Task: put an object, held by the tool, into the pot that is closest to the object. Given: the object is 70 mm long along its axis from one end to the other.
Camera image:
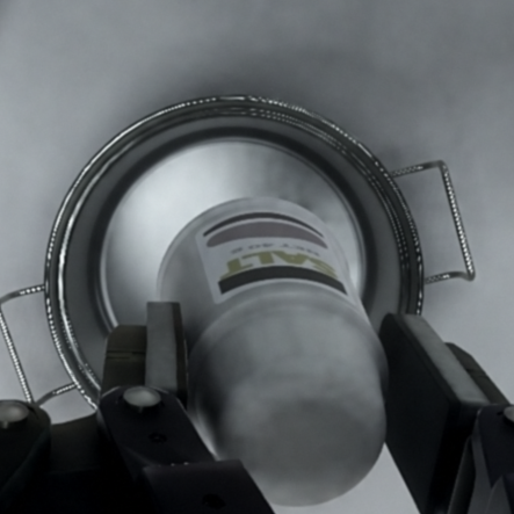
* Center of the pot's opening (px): (229, 289)
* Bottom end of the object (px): (251, 289)
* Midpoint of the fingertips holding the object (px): (275, 351)
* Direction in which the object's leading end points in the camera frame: [0.00, -0.39, 0.92]
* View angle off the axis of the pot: 7.9 deg
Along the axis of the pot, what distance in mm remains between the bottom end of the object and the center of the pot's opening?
Unclear from nearly end-on: about 5 to 28 mm. A side view would help.
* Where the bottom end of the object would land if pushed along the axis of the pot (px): (250, 278)
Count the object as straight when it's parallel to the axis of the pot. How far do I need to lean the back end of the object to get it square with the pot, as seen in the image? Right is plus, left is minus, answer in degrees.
-5.8°
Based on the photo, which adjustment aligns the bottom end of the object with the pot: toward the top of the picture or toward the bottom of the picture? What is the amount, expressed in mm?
2.8 mm down
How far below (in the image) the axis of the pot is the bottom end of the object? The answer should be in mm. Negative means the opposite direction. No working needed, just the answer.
-2.8
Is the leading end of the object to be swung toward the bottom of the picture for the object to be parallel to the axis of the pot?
Yes
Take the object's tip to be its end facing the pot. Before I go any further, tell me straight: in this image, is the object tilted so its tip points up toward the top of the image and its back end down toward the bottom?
Yes
